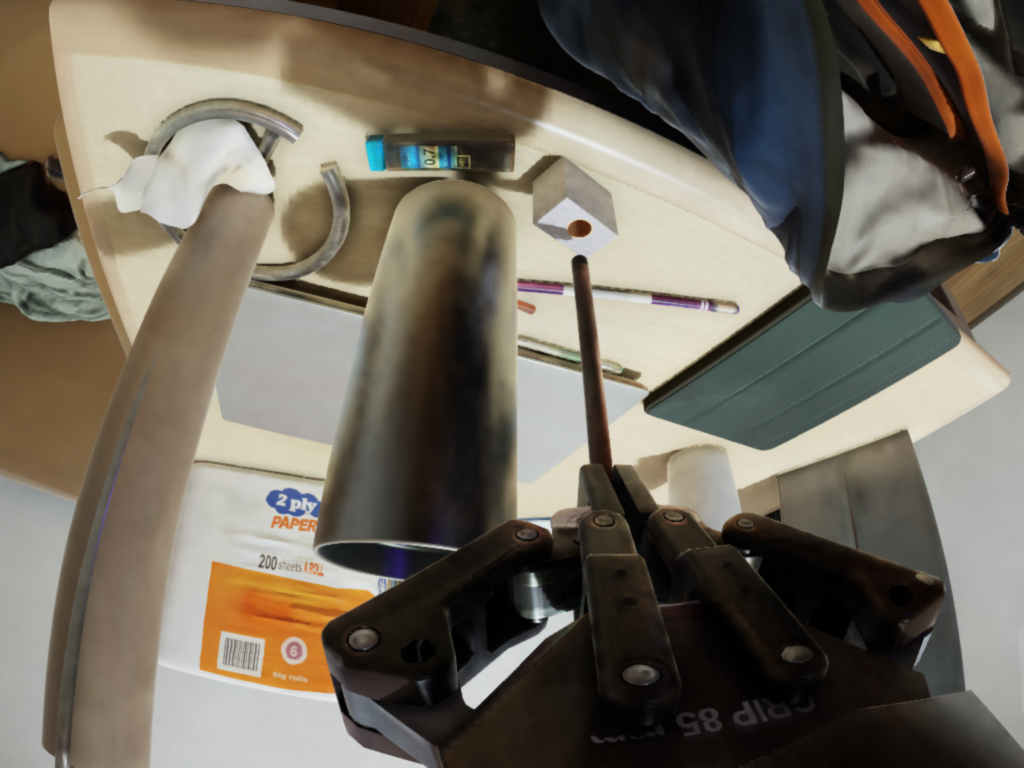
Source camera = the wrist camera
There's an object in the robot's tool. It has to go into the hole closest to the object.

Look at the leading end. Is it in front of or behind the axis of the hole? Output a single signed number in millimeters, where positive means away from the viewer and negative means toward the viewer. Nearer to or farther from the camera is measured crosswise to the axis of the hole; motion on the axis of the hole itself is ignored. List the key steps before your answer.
Leading end at (579, 260), hole at (579, 228)
Gap along the axis ≈ 18.1 mm
Pushed straight in, it lands at (577, 234)
Its miss has a component of 5.6 px away from the viewer
Scale that way ≈ 1.5 px/mm
Offset = 5.6 / 1.5 = 3.7 mm
=> 3.7
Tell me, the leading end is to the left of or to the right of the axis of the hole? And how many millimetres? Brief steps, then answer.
Leading end at (579, 260), hole at (579, 228)
Gap along the axis ≈ 18.1 mm
Pushed straight in, it lands at (577, 234)
Its miss has a component of 3.2 px to the left
Scale that way ≈ 2.03 px/mm
Offset = 3.2 / 2.03 = 1.6 mm
=> left, 1.6 mm
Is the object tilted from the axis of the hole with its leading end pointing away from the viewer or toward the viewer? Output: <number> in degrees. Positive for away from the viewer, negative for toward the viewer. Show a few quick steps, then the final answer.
Leading end at (579, 260)
50 mm back along its center line: (588, 340)
If it were straight, that would be at (585, 346)
The difference has a component of 5.2 px toward the viewer
At about 1.43 px/mm, that's 5.2 / 1.43 = 3.6 mm
Its tail end leans asin(3.6 / 50) = 4° that way, so its leading end points away from the viewer
=> 4
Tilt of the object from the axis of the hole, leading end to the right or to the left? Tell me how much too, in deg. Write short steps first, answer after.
Leading end at (579, 260)
50 mm back along its center line: (588, 340)
If it were straight, that would be at (585, 346)
The difference has a component of 3.4 px to the right
At about 2.44 px/mm, that's 3.4 / 2.44 = 1.4 mm
Its tail end leans asin(1.4 / 50) = 2° that way, so its leading end points to the left
=> left, 2°
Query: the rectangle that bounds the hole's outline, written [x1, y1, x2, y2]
[567, 219, 591, 237]
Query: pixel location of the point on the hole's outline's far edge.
(580, 237)
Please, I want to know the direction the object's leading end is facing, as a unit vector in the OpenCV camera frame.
[0.01, -0.81, 0.59]
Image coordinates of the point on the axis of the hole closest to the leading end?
(582, 254)
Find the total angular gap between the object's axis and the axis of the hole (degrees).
5°
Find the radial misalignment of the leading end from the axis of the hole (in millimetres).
4.0 mm
